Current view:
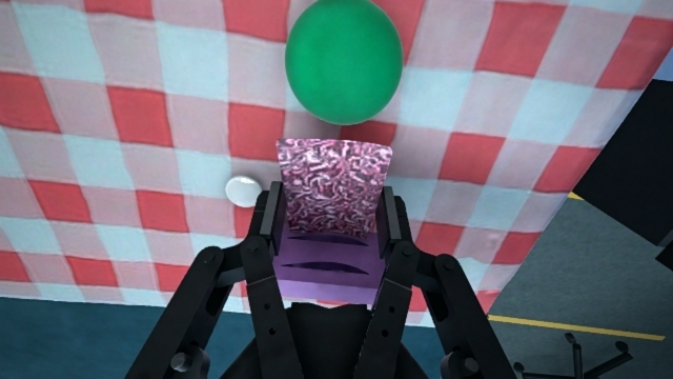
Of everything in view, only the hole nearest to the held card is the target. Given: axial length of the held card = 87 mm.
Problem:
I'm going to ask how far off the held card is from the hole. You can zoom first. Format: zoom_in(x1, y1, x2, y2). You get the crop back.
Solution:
zoom_in(250, 120, 400, 270)
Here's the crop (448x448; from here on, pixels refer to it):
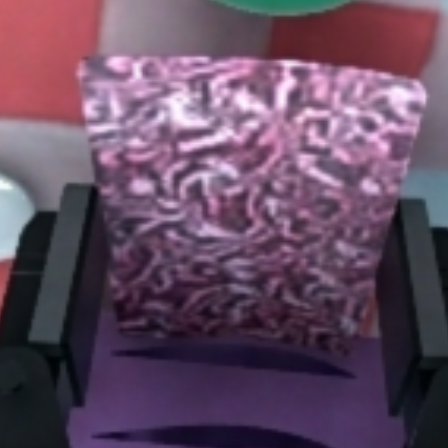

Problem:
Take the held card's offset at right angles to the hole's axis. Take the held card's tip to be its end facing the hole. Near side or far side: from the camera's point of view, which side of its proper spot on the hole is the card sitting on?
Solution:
Far side

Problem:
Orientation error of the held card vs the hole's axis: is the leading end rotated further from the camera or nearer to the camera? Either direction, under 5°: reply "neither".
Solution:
neither

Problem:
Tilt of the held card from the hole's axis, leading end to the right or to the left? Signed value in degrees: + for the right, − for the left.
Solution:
1
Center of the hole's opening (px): (233,354)
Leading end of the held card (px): (236,342)
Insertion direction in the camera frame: [-0.06, 0.64, 0.76]
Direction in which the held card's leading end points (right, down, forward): [-0.05, 0.64, 0.77]
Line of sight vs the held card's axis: 31°
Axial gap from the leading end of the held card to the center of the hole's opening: 1 mm
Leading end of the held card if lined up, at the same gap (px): (234,351)
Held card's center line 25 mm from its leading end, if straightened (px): (241,283)
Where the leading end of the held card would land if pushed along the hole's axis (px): (236,345)
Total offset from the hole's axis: 3 mm
